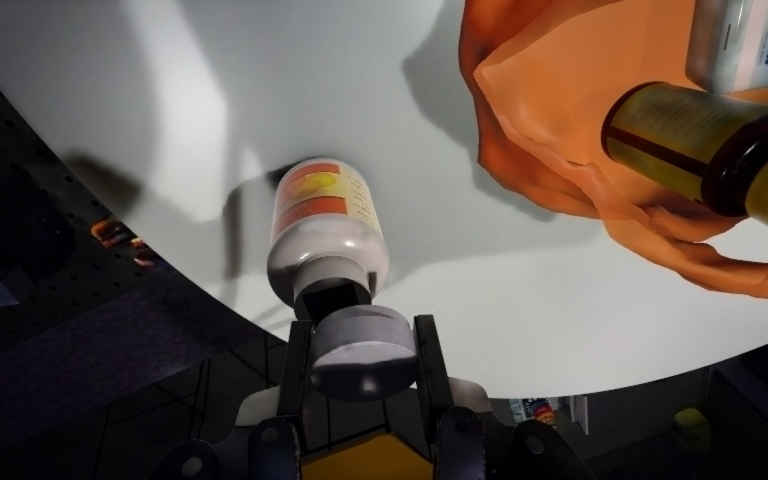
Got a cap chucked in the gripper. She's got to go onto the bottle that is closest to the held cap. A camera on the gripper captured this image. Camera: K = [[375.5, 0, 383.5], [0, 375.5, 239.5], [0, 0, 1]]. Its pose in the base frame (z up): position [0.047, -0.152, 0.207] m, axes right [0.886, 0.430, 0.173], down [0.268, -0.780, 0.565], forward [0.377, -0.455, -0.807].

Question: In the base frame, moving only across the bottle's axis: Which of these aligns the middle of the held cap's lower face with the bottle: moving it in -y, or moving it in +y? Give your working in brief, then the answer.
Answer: Move right ≈ -10.0 mm, along [0.89, 0.47, 0.00]
Move away from the camera ≈ -0.1 mm, along [0.47, -0.89, 0.00]
y: -10.0 × 0.47 + -0.1 × -0.89 = -4.6 mm
So: -y
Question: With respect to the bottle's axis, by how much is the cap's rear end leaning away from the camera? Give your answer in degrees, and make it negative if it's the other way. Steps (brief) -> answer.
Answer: If it were straight, the cap would be seen about 49° from end-on
It's seen about 55° from end-on
Its rear end leans 55 - 49 = 6° away from the camera, so its leading end points toward the camera
So: 6
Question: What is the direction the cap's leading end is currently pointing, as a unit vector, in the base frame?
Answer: [0.02, 0.13, -0.99]
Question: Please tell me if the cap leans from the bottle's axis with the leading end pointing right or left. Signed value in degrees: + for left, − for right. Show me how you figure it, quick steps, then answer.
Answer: Leading end at x=362, y=335
10 mm back along its center line: x=364, y=359
If it were straight, that would be at x=366, y=356
The difference has a component of 2.1 px left
At about 2.8 px/mm, that's 2.1 / 2.8 = 0.8 mm
Its rear end leans asin(0.8 / 10) = 5° that way, so its leading end points right
So: -5
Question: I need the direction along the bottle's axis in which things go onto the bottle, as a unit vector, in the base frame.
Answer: [0.00, 0.00, -1.00]
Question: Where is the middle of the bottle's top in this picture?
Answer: x=333, y=306
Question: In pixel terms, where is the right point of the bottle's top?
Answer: x=372, y=301
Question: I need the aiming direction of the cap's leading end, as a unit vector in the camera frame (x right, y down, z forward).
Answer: [-0.10, -0.66, 0.75]
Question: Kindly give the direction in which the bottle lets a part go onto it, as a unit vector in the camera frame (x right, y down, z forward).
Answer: [-0.17, -0.57, 0.81]
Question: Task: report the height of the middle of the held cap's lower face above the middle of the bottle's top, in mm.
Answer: 17.3 mm
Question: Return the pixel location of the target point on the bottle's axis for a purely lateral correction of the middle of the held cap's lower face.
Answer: x=336, y=339
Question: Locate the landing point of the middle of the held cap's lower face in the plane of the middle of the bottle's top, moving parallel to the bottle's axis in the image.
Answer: x=357, y=303
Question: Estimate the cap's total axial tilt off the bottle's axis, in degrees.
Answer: 7 deg
